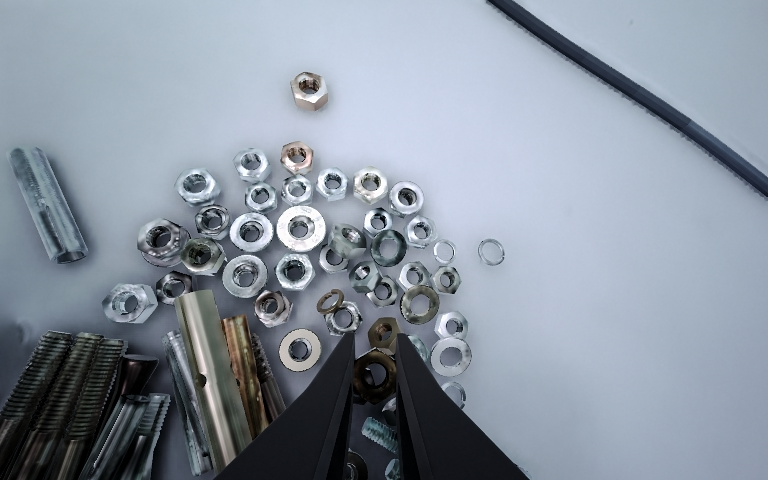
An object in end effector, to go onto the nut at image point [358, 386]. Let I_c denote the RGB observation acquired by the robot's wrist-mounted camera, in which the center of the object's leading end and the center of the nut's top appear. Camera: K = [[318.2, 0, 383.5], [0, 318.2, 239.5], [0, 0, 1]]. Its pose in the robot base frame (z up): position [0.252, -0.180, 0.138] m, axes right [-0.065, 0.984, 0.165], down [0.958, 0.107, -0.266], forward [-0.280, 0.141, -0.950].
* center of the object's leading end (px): (374, 373)
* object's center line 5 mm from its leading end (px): (374, 375)
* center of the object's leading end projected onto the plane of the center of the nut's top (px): (369, 367)
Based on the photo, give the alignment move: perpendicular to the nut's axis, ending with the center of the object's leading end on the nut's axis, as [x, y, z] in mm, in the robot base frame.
[6.7, -3.6, 0.0]
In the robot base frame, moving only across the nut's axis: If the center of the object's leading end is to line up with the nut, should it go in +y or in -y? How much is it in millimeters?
-y, 4 mm
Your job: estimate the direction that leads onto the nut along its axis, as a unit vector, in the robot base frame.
[0.00, 0.00, -1.00]
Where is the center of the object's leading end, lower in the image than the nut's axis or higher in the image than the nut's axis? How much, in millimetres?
higher, 6 mm
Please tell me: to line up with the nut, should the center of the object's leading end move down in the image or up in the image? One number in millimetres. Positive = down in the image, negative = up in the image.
6
